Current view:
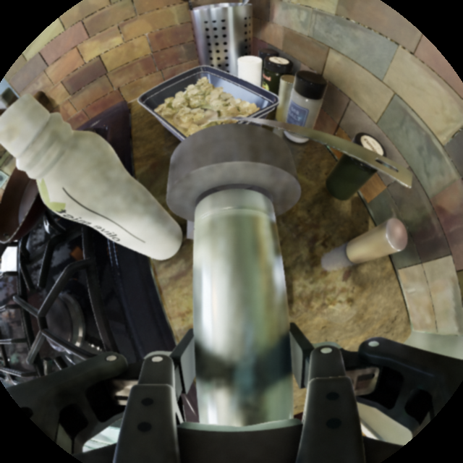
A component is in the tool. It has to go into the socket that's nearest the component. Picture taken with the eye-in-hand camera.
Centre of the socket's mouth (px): (234, 204)
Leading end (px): (234, 212)
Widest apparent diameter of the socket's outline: 78 px
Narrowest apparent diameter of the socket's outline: 34 px
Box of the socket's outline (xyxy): [195, 183, 272, 218]
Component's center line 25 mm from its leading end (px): (236, 246)
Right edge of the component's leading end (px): (273, 210)
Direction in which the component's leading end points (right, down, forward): [-0.05, -0.90, 0.44]
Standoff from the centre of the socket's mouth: 6.6 mm
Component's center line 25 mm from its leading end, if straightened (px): (236, 248)
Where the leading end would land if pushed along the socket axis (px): (233, 204)
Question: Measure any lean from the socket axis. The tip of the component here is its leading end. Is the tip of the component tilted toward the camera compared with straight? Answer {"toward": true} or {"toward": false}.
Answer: {"toward": false}
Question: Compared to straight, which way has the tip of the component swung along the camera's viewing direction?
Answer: Away from the camera
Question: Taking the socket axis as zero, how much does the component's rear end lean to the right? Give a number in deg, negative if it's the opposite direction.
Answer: 0
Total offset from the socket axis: 0.3 mm
